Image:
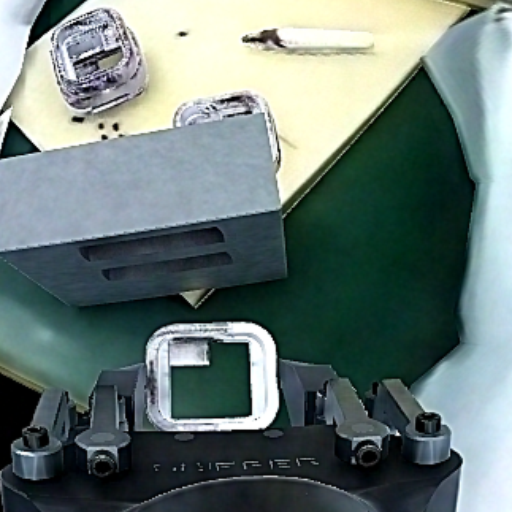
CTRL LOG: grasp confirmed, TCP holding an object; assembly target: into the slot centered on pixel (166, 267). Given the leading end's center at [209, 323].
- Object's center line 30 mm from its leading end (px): [212, 400]
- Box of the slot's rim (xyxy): [97, 250, 233, 281]
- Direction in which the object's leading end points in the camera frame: [-0.02, -0.91, 0.41]
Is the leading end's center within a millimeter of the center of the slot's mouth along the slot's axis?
No
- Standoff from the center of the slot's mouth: 28.4 mm
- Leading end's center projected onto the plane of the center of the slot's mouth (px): [202, 254]
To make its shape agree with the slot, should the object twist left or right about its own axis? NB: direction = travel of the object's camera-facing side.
Left
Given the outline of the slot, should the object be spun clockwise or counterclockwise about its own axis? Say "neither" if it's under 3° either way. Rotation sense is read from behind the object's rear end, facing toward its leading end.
Counterclockwise
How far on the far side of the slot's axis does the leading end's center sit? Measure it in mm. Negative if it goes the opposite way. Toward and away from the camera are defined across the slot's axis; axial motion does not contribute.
-11.8
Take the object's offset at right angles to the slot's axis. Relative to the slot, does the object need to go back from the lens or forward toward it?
Back from the lens, 11.8 mm.
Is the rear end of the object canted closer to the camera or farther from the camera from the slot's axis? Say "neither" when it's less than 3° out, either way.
neither
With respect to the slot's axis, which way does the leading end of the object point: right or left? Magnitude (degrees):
Right, 4°
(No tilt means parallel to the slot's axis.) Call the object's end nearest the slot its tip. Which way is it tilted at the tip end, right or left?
right
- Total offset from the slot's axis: 19.2 mm
